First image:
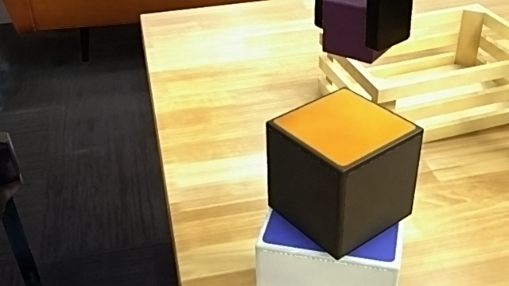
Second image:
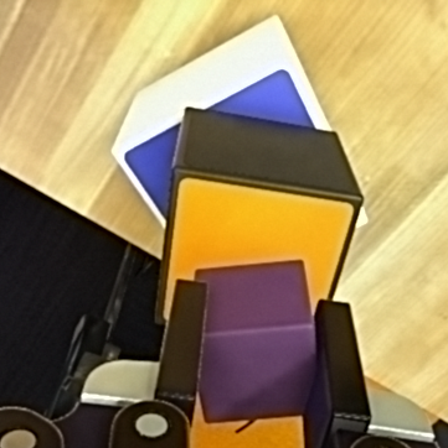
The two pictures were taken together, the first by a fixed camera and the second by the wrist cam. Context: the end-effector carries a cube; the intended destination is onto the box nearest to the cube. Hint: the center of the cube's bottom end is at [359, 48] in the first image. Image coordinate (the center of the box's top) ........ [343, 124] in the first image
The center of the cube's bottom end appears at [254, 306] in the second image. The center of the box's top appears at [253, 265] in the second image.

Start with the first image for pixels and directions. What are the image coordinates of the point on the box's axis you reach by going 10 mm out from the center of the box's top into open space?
[344, 106]
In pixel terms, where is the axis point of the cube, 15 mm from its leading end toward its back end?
[361, 17]
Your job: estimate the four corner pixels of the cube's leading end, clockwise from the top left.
[321, 52], [348, 32], [397, 43], [371, 65]
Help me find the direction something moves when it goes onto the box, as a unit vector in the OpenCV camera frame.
[0.03, 0.82, 0.57]
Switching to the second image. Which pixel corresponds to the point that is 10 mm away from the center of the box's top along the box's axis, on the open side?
[254, 284]
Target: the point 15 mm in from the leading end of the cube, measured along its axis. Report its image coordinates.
[255, 346]
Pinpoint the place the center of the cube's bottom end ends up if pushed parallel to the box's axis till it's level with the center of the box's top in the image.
[250, 234]
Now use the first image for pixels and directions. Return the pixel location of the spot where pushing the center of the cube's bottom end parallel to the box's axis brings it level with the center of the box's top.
[354, 114]
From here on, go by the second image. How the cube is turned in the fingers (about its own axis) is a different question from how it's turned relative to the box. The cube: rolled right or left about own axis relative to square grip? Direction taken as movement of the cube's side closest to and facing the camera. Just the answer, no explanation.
Left
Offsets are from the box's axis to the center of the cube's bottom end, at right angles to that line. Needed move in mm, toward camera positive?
-11 mm
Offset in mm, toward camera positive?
11 mm
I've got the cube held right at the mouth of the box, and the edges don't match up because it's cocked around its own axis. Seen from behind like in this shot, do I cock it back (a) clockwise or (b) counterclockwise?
a
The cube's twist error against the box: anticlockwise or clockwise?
The twist error is anticlockwise.
